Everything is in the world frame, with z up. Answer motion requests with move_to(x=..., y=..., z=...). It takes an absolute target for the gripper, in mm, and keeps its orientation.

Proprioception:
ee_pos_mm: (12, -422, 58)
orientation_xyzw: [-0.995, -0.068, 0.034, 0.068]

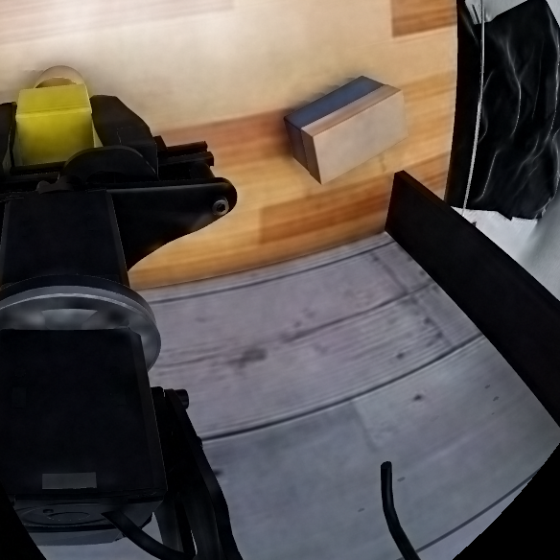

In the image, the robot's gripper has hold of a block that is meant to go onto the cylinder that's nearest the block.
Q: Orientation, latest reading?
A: [-0.995, -0.068, 0.034, 0.068]
